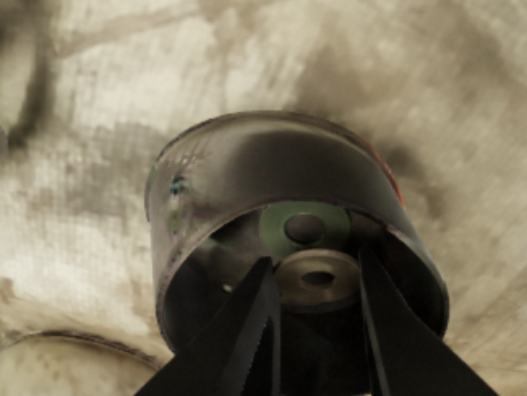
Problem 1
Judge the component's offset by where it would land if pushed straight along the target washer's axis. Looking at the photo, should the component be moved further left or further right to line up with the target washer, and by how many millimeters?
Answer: Further left, 3 mm

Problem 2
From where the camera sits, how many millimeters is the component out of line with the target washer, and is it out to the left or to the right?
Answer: 3 mm, to the right

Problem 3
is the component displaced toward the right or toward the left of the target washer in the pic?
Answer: toward the right

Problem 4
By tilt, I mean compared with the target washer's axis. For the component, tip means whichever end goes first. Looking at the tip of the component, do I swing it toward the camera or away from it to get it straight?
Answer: Away

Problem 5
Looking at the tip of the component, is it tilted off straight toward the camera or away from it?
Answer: Toward

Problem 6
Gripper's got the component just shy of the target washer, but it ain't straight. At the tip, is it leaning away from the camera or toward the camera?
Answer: Toward

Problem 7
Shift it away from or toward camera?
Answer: Toward

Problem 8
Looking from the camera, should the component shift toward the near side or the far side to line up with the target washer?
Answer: Near side
